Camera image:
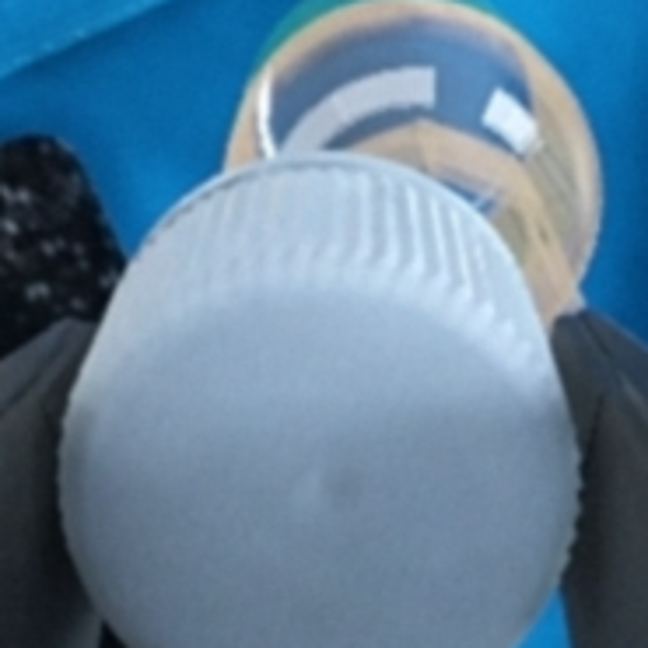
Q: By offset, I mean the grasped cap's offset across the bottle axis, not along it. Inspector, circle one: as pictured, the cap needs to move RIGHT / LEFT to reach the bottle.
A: Right

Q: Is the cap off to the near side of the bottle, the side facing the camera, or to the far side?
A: near

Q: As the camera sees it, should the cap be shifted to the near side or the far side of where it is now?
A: the far side

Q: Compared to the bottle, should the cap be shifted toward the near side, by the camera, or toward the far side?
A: Toward the far side, 4.7 mm.
